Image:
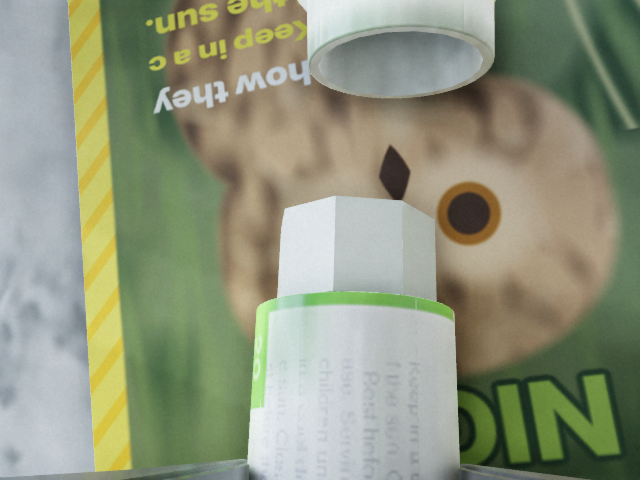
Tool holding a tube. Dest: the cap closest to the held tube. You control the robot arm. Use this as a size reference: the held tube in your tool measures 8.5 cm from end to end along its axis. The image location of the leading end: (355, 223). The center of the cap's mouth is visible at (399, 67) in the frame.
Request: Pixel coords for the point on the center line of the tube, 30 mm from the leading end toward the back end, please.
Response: (352, 428)
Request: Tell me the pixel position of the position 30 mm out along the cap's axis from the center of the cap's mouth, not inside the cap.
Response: (400, 257)
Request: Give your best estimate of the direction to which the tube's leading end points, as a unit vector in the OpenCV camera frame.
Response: [0.03, -0.95, 0.31]
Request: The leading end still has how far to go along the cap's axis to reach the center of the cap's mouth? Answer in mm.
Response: 24.8 mm
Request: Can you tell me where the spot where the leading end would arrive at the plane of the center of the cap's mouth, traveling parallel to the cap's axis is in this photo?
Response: (355, 68)
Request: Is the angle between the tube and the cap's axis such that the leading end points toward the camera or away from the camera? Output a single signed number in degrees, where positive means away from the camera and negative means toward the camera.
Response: 11
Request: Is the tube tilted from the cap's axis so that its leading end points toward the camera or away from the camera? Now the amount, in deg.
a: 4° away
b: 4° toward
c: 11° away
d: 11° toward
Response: c
